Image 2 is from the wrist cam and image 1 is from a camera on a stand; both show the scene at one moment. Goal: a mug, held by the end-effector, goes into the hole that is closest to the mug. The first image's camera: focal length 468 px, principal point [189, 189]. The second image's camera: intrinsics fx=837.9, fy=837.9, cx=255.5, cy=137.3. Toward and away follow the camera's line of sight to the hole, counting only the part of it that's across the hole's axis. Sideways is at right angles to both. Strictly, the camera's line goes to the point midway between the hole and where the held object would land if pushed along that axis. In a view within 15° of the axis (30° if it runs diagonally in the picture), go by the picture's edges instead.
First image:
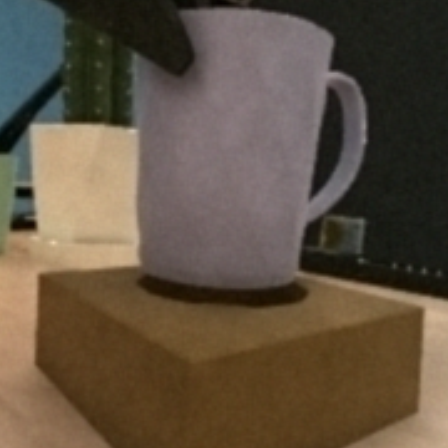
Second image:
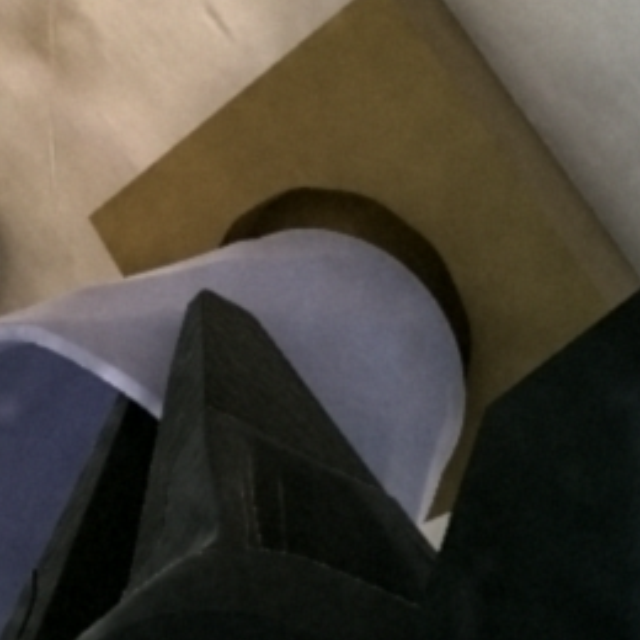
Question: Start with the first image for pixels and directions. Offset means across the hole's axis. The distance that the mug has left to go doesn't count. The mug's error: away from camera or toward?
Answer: Away from the camera.
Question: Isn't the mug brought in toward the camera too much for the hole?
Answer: No
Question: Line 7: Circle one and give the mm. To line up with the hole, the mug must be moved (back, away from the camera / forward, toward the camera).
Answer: Forward, toward the camera, 7.1 mm
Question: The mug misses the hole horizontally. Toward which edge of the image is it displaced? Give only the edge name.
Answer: left
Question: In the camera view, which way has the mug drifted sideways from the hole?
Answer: To the left
